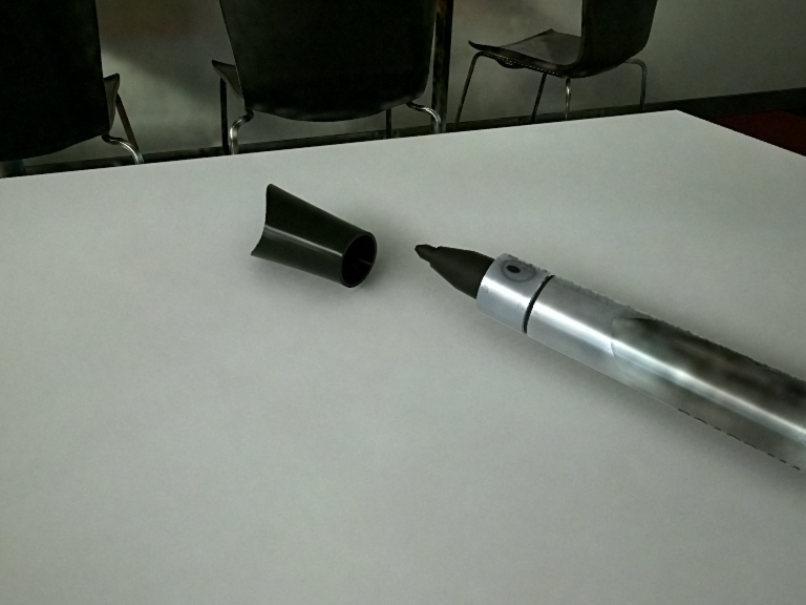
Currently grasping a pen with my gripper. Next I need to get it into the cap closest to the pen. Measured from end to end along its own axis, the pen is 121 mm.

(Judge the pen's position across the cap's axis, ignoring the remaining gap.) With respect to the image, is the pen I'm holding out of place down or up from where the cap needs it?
up
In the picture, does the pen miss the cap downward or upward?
It misses upward in the picture.
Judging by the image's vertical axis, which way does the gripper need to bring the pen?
Down
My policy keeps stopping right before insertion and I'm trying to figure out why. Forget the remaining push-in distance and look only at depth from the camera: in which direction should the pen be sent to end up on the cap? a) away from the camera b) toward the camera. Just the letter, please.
b
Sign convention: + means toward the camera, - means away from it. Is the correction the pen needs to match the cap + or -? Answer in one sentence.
The correction is +.
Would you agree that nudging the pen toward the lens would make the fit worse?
No
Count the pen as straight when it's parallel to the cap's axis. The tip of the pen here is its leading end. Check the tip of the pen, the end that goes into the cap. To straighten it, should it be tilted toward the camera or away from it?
Toward the camera
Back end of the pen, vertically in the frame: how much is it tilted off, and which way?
3°, down
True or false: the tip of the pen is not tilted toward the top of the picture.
False
